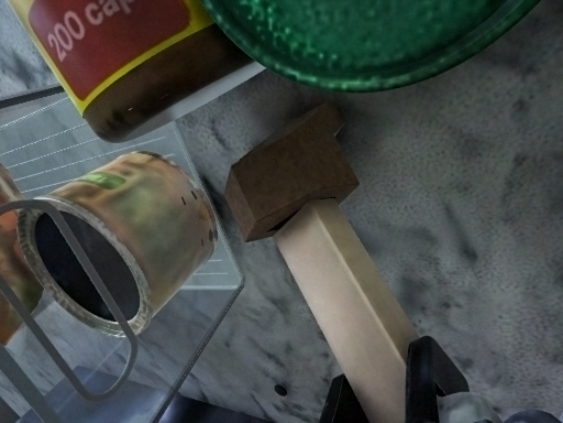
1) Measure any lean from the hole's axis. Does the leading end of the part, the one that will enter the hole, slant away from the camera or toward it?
away
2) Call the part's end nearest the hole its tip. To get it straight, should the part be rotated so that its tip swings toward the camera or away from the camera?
Toward the camera
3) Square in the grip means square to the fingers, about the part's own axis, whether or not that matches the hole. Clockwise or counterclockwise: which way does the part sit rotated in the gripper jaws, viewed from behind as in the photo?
Counterclockwise
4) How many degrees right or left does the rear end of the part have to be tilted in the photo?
4° left.
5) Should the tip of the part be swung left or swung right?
It should be swung right.
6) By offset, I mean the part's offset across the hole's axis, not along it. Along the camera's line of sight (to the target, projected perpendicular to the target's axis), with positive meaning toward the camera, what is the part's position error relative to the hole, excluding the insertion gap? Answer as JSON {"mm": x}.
{"mm": 4}
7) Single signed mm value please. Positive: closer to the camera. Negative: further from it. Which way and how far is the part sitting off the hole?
4
